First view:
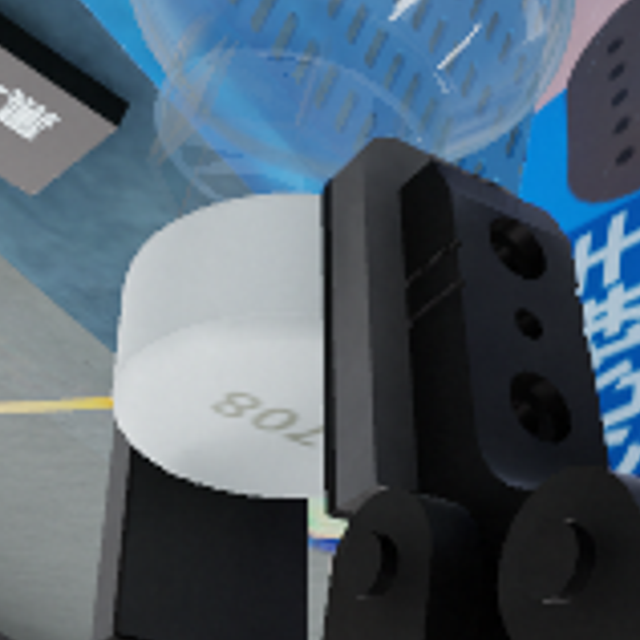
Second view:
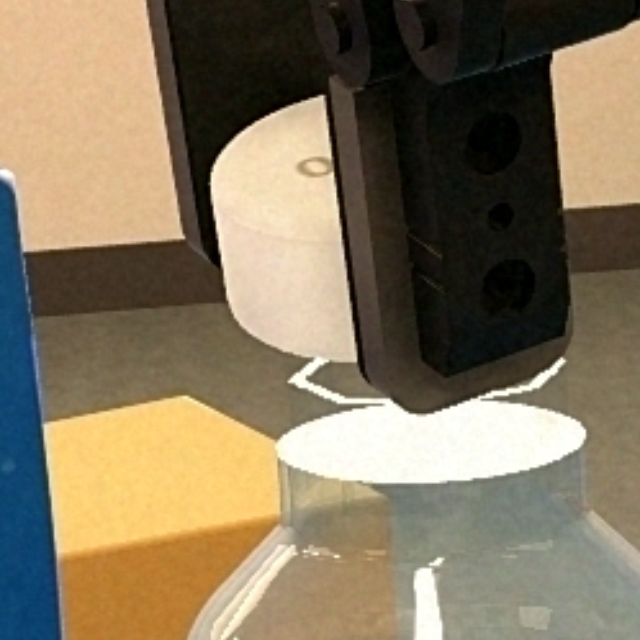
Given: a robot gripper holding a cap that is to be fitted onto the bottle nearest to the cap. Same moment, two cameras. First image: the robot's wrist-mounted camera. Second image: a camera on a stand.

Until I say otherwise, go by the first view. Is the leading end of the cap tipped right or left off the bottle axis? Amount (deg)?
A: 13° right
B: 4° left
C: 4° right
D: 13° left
D
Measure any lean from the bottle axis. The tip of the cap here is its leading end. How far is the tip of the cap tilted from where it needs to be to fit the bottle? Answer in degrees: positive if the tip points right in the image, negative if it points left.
-13°
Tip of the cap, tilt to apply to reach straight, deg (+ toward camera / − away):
6°
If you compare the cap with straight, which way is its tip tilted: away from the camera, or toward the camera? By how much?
Away from the camera, 6 degrees
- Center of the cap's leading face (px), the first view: [294, 292]
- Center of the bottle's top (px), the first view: [275, 204]
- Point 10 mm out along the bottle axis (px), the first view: [251, 277]
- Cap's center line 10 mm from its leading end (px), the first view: [294, 371]
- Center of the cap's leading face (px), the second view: [394, 287]
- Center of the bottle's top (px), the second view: [427, 370]
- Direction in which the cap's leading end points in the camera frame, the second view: [0.12, 0.86, 0.50]
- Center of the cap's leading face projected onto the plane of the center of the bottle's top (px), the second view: [399, 379]
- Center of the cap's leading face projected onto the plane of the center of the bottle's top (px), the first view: [317, 217]
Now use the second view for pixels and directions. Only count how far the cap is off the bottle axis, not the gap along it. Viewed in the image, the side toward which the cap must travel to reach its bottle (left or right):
Right
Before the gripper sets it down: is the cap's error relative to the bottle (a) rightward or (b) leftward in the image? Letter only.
b
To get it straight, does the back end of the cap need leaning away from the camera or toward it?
Away from the camera
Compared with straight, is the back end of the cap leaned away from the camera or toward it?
Toward the camera
